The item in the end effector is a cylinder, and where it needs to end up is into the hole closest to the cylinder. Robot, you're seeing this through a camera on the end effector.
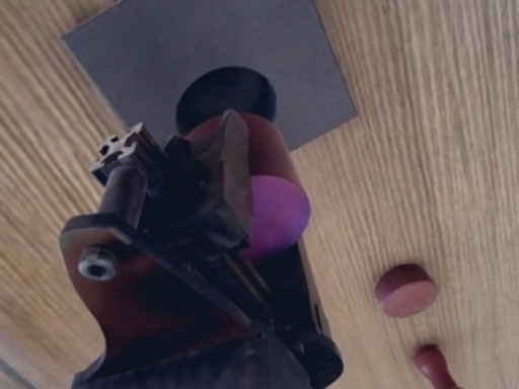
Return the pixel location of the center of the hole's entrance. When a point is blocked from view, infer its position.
[227, 113]
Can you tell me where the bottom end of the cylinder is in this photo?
[229, 157]
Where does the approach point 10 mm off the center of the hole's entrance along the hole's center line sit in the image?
[229, 122]
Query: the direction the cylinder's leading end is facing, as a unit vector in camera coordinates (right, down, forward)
[-0.18, -0.58, 0.79]
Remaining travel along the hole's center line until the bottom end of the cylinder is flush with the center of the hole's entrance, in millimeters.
35 mm
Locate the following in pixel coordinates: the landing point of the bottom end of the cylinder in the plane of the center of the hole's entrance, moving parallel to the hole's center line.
[221, 123]
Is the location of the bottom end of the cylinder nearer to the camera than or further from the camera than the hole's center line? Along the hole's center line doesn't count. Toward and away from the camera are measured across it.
Further
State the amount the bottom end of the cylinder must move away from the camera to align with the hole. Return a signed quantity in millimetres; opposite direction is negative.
-4
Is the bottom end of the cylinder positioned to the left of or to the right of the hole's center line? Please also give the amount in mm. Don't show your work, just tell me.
4 mm left
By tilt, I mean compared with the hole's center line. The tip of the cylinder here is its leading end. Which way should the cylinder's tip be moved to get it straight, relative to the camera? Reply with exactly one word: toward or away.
away
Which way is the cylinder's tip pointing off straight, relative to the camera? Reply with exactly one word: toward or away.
toward
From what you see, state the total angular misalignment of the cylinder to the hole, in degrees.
6
